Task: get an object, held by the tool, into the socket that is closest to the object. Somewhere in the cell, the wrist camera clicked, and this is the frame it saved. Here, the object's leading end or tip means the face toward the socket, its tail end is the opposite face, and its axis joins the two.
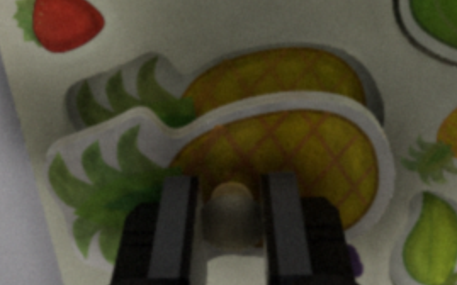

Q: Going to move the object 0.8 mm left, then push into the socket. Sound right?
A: Not yet. Swing the object's tail end 5° left and 5° to the near side, pivoting on its leading end. Then make that move, and slide it straight in.
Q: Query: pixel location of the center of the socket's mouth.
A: (222,132)
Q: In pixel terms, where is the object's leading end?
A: (218,177)
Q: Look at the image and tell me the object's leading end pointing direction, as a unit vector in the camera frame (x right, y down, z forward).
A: [0.09, -0.46, 0.88]
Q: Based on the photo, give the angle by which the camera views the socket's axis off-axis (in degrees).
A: 27
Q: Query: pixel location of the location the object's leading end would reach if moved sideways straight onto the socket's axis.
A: (214,177)
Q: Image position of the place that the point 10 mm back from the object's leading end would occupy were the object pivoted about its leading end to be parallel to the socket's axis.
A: (214,203)
